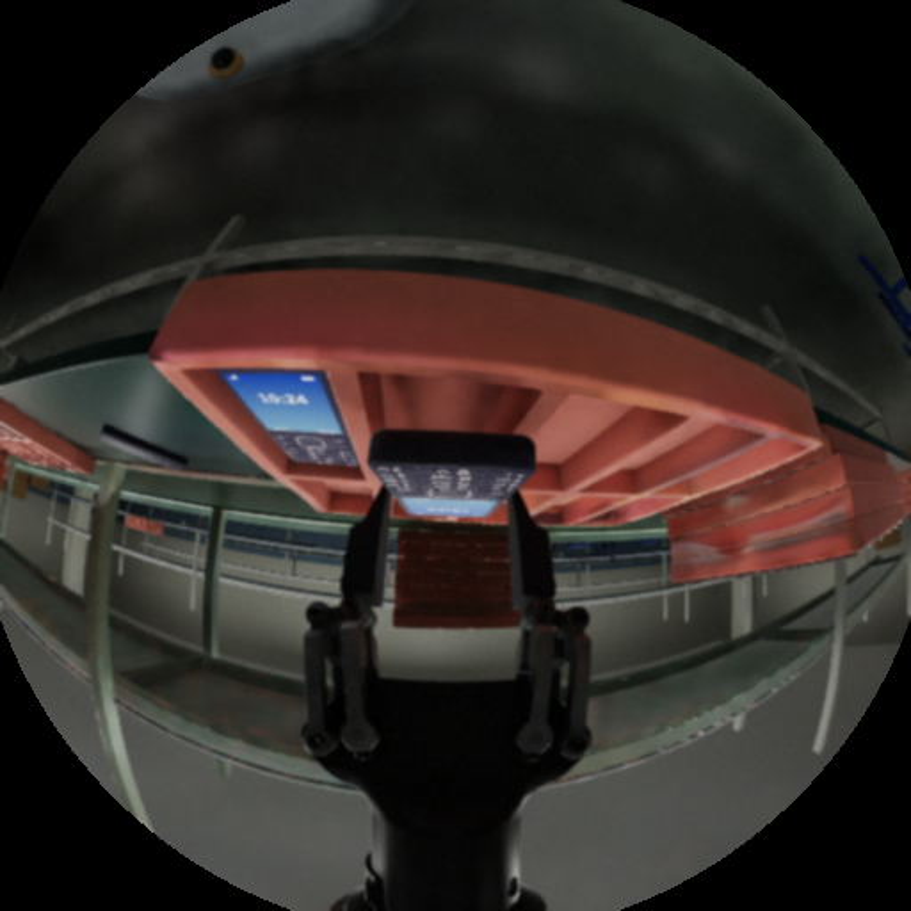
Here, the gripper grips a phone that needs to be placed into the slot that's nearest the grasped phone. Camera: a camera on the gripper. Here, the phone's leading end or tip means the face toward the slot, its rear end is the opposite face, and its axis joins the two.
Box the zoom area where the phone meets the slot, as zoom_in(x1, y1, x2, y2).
zoom_in(240, 190, 620, 570)
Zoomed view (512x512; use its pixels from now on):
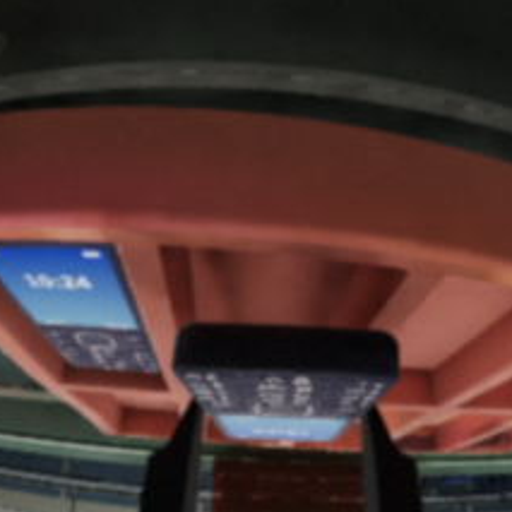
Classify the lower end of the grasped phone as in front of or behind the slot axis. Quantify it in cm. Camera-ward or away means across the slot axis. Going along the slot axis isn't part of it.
Hard to tell from this view: somewhere between 0.50 cm in front and 0.70 cm behind. I'd look again from closer, or from another side.
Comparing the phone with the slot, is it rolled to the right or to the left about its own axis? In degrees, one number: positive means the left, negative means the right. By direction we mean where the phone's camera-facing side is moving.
+6
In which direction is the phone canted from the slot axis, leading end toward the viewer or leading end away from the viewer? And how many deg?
toward, 3°
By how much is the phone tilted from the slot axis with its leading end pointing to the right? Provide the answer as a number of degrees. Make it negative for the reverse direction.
0
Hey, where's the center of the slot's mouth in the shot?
(263, 352)
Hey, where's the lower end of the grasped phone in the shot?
(283, 385)
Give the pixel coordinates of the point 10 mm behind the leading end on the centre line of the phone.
(282, 411)
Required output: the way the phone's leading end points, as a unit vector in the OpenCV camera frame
[0.03, -0.95, 0.30]
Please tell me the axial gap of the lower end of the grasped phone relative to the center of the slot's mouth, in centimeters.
1.37 cm
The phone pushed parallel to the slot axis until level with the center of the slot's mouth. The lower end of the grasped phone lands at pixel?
(284, 350)
